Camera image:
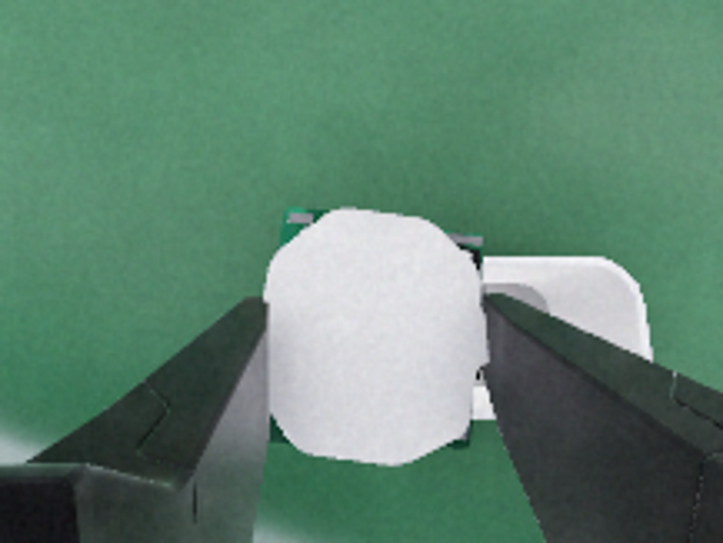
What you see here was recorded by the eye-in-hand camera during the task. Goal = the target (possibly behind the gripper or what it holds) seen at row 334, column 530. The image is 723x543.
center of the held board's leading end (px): [371, 330]
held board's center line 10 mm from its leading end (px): [380, 331]
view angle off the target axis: 20°
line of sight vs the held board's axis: 8°
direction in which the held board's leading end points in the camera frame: [-0.04, 0.25, 0.97]
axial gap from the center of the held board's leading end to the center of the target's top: 3.6 mm
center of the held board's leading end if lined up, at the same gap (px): [537, 334]
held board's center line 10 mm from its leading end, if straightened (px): [379, 330]
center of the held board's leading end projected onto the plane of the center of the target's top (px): [369, 330]

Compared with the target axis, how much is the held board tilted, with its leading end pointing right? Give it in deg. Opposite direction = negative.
-1

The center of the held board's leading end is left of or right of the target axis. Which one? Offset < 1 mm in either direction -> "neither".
left
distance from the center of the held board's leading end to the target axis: 28.5 mm
